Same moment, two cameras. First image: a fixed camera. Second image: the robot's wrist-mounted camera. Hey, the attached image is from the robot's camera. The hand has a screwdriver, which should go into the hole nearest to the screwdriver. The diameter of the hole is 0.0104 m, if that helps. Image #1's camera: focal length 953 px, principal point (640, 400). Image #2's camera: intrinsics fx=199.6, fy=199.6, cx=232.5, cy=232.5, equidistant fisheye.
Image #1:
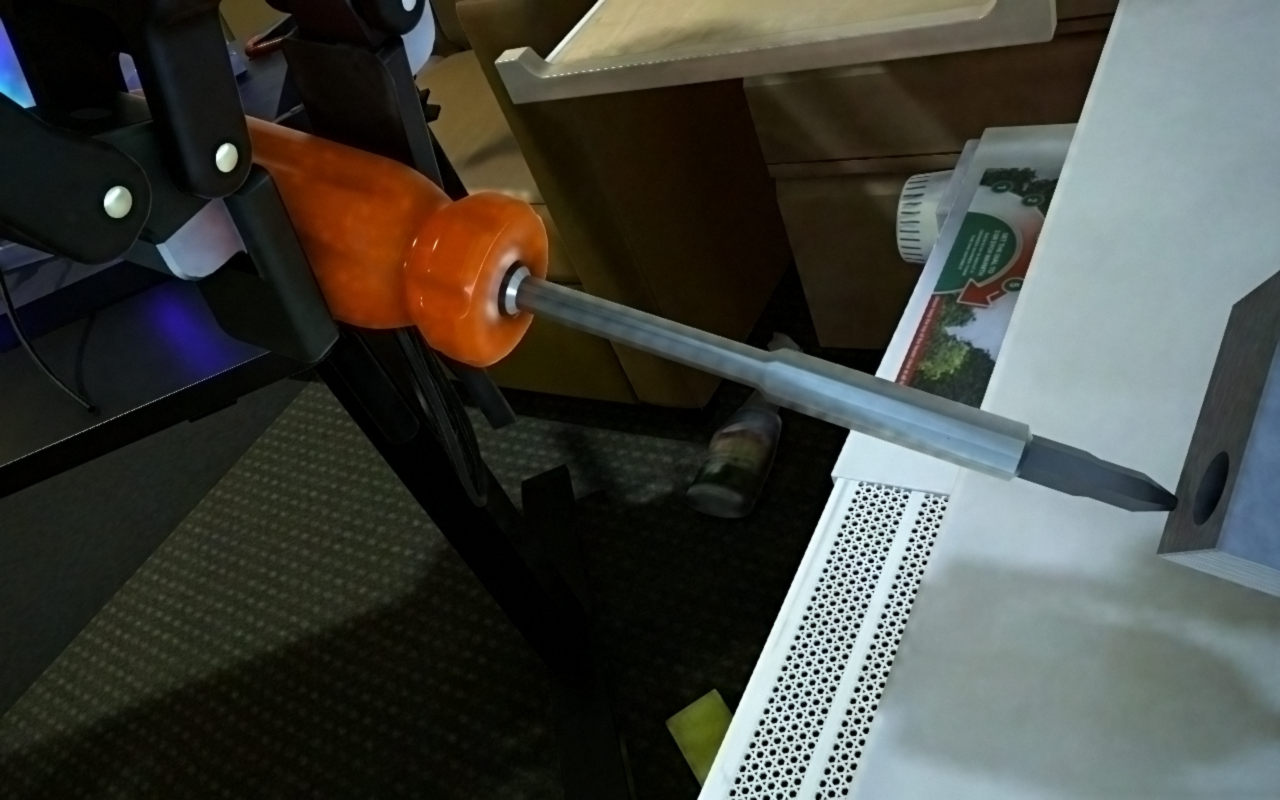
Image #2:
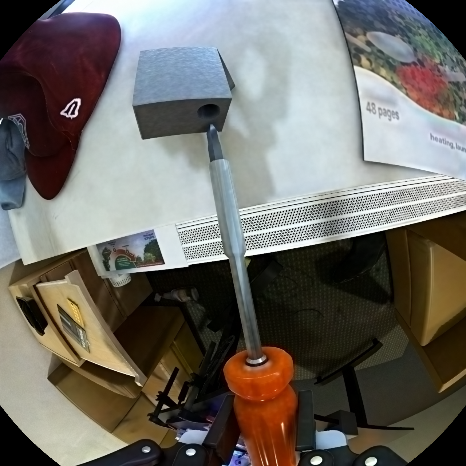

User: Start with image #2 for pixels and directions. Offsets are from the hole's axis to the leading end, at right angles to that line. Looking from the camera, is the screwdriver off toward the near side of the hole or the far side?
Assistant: Far side
